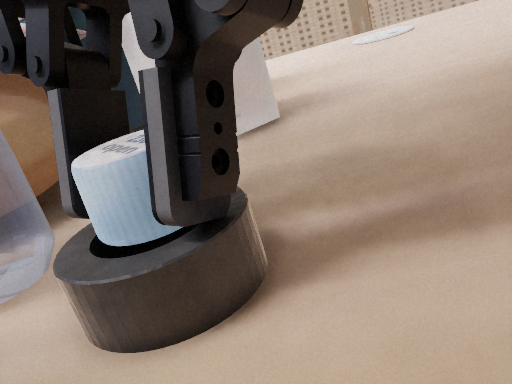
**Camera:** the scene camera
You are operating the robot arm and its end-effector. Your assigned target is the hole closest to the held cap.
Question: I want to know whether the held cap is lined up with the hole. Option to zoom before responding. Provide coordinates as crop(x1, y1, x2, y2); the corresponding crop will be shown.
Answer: crop(40, 110, 280, 350)
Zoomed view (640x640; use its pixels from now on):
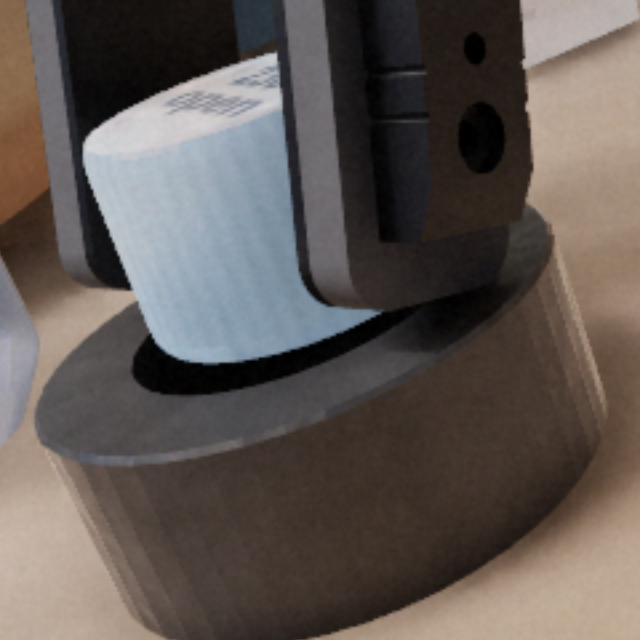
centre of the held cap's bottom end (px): (310, 282)
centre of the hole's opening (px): (297, 302)
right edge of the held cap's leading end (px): (455, 226)
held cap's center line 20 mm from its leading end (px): (243, 111)
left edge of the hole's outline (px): (131, 368)
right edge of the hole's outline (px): (454, 240)
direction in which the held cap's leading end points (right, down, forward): [0.27, 0.89, 0.36]
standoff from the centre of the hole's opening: 1.3 mm
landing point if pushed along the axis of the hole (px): (314, 292)

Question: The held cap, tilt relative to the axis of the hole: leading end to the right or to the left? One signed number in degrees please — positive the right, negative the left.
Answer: 0

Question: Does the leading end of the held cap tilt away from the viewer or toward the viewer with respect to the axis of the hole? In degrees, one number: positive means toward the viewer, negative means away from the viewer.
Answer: -1

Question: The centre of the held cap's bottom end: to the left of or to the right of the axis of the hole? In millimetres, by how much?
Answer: right, 2.0 mm

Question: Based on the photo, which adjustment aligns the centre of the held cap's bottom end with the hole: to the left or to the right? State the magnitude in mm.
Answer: left, 2.0 mm

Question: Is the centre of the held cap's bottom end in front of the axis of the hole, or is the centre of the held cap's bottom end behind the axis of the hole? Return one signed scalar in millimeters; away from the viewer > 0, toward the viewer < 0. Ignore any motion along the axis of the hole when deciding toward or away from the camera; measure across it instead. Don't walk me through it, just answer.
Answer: 1.1
